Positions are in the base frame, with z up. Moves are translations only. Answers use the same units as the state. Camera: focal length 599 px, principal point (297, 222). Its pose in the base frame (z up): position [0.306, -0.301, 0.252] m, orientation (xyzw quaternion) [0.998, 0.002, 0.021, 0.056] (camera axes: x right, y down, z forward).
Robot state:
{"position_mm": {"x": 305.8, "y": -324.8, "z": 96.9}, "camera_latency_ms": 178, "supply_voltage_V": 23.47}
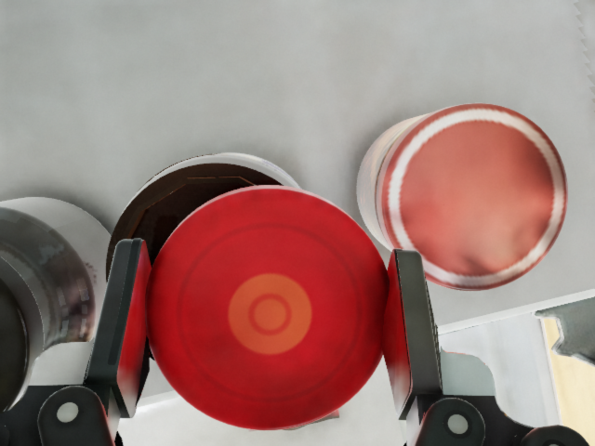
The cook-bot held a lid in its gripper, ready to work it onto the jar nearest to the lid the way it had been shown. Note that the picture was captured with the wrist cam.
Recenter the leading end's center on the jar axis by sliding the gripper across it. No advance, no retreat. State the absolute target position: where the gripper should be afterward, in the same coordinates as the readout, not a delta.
{"x": 290.8, "y": -319.2, "z": 96.9}
